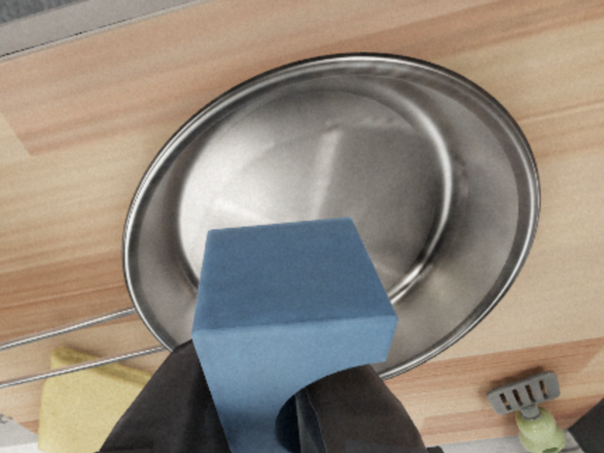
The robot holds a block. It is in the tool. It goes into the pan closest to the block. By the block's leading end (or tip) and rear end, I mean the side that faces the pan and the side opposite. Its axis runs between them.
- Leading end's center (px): (284, 328)
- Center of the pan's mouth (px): (324, 298)
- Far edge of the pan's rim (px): (334, 390)
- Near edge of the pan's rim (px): (299, 81)
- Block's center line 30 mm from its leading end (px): (295, 430)
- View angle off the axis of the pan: 44 degrees
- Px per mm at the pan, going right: 3.9
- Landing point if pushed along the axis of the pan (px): (282, 317)
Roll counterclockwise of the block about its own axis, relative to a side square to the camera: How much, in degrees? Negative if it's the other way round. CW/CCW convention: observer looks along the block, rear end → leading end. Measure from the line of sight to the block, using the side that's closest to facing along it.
-3
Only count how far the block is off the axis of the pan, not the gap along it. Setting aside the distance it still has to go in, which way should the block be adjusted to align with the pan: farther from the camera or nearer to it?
Nearer
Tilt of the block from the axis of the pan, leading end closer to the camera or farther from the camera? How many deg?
Farther, 2 degrees
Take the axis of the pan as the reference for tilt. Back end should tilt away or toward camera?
away
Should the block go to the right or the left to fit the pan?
It should go to the right.
